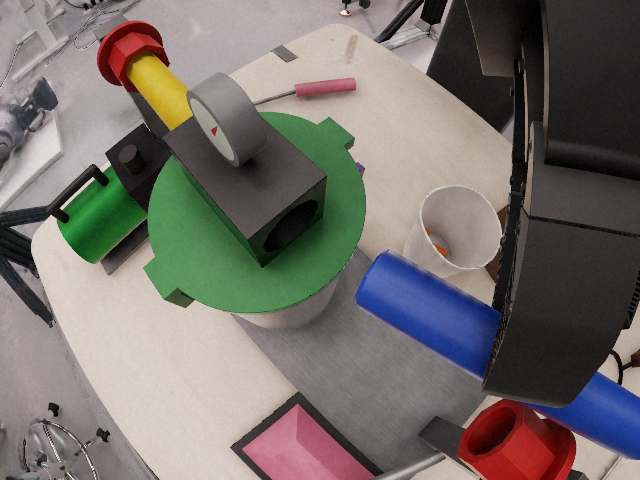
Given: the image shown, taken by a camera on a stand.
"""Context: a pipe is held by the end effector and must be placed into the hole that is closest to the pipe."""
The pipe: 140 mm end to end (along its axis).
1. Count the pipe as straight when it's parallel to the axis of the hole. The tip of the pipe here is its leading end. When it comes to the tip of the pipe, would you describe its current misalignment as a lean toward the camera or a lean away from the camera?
Away

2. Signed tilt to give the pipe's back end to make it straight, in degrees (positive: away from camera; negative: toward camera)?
+8.5°

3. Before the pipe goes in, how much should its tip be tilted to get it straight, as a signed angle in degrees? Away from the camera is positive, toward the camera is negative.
-8.5°

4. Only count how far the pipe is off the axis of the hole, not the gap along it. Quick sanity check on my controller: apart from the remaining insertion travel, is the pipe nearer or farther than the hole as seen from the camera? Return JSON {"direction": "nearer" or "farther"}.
{"direction": "nearer"}

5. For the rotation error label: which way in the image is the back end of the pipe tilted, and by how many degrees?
Right, 14.1°

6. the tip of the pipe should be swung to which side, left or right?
right

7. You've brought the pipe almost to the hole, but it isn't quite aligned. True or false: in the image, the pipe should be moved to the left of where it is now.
True

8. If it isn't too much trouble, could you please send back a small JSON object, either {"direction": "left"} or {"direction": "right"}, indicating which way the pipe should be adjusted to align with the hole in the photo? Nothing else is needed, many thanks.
{"direction": "left"}
